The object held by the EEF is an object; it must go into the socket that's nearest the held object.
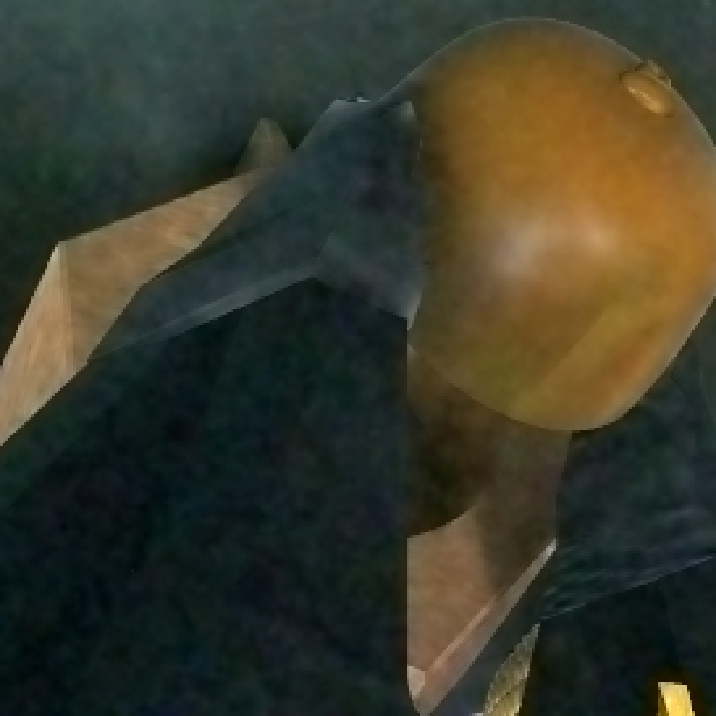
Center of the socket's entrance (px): (338, 366)
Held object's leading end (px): (490, 260)
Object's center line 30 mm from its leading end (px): (658, 89)
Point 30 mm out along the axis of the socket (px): (435, 201)
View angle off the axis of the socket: 47 deg
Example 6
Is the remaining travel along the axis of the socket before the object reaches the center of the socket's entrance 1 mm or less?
No
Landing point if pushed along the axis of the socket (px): (371, 451)
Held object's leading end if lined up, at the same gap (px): (447, 180)
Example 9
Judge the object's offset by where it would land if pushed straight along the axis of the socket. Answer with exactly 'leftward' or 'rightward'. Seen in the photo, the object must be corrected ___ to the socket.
leftward
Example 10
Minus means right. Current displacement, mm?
-9.4 mm
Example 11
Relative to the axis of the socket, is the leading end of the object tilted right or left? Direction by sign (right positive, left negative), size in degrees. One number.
-11
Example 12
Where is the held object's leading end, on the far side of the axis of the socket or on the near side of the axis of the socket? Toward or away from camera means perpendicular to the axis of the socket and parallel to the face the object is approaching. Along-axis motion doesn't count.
Near side
